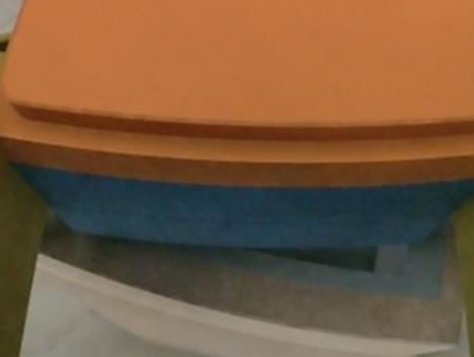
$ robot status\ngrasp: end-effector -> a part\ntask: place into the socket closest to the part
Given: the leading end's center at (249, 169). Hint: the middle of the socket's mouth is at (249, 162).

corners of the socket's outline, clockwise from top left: (121, 51), (423, 114), (403, 276), (59, 193)
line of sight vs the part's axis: 19 degrees
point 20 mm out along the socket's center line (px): (252, 124)
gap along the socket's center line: 4.4 mm
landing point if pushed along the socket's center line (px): (248, 176)
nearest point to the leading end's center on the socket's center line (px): (250, 155)
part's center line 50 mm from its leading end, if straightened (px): (260, 36)
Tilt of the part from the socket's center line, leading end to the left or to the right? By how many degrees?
right, 1 degree
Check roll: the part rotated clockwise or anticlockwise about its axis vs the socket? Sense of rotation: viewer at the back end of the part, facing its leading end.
anticlockwise
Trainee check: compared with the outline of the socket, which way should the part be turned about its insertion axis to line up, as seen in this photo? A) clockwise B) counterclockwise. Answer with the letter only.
A
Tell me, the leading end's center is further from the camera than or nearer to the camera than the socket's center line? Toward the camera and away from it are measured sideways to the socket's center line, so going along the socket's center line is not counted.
nearer
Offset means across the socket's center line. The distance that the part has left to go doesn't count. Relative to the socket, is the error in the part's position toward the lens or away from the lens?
Toward the lens
